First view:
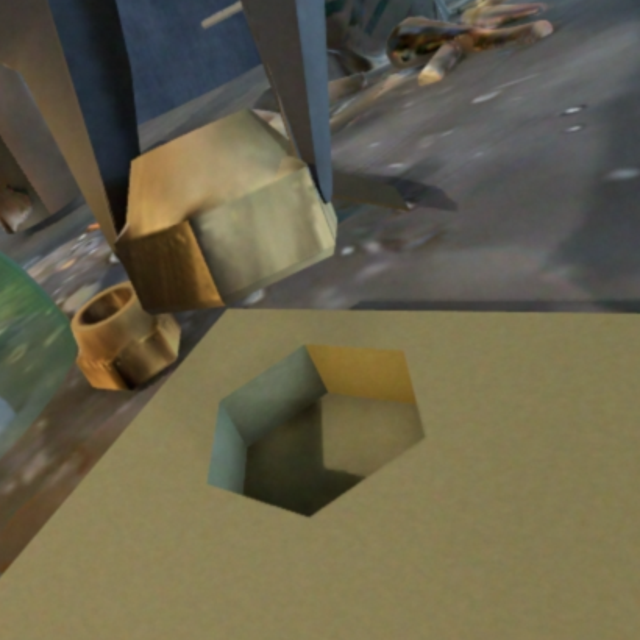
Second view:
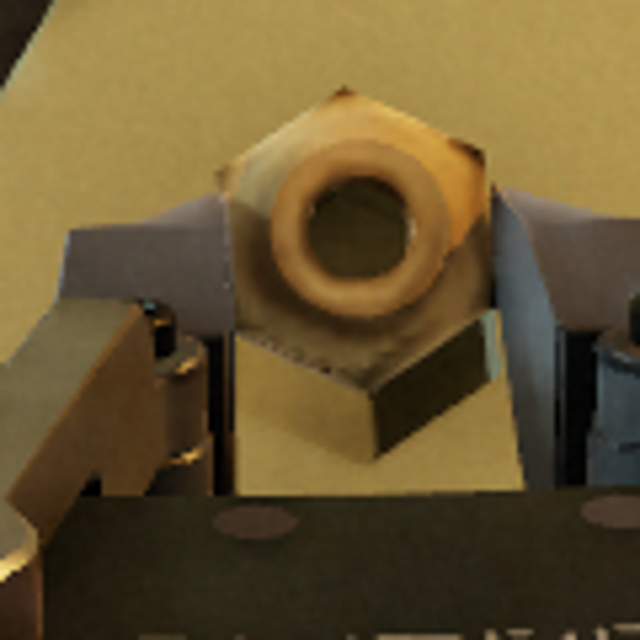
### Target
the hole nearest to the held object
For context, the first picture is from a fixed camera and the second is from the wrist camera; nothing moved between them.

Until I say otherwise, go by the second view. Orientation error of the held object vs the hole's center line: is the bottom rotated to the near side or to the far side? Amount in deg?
14° to the far side
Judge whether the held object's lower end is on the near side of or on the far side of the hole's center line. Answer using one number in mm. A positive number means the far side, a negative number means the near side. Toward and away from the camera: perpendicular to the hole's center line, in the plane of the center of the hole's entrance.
-2.4
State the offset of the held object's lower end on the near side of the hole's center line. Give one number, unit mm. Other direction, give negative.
2.4
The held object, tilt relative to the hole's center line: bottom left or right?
left
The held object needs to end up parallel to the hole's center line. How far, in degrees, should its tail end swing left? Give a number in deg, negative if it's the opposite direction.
2
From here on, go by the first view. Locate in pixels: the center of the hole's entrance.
(306, 416)
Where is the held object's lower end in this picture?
(245, 271)
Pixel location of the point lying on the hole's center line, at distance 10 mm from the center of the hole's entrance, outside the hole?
(279, 363)
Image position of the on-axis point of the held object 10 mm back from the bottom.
(215, 198)
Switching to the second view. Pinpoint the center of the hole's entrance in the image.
(351, 309)
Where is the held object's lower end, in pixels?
(351, 250)
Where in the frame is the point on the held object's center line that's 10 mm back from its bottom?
(356, 238)
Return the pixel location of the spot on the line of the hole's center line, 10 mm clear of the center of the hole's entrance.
(355, 276)
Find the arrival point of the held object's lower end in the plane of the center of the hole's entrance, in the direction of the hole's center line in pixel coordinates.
(344, 331)
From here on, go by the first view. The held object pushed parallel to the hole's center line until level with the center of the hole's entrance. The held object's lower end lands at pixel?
(312, 403)
